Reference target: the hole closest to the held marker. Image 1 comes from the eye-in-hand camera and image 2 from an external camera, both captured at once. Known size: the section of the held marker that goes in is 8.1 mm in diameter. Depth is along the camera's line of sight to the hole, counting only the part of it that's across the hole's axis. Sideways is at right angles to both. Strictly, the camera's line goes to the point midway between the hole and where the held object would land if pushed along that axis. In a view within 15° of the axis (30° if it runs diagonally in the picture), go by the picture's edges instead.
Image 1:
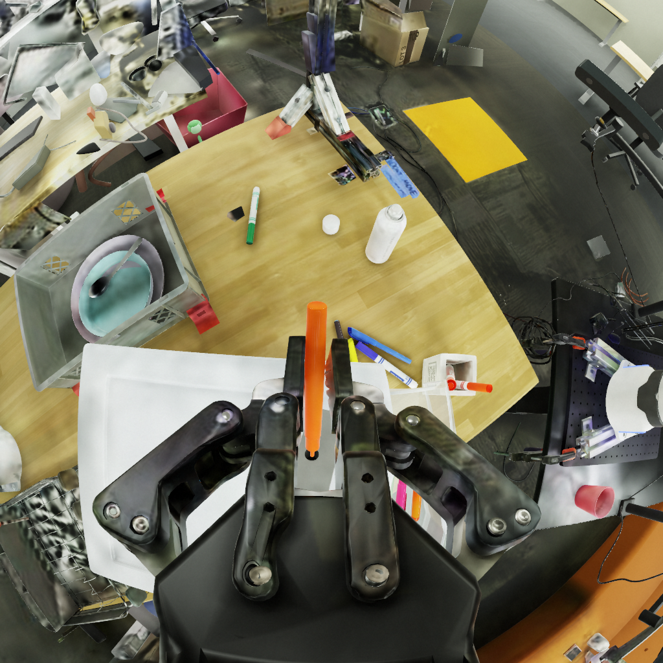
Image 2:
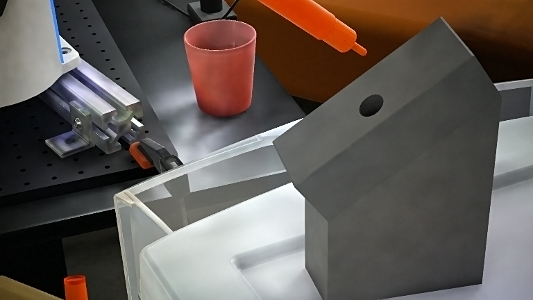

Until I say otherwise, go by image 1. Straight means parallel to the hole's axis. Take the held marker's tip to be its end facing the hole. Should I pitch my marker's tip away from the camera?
Yes.
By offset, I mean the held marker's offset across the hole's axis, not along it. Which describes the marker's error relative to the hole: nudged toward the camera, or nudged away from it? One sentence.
It's nudged toward the camera.
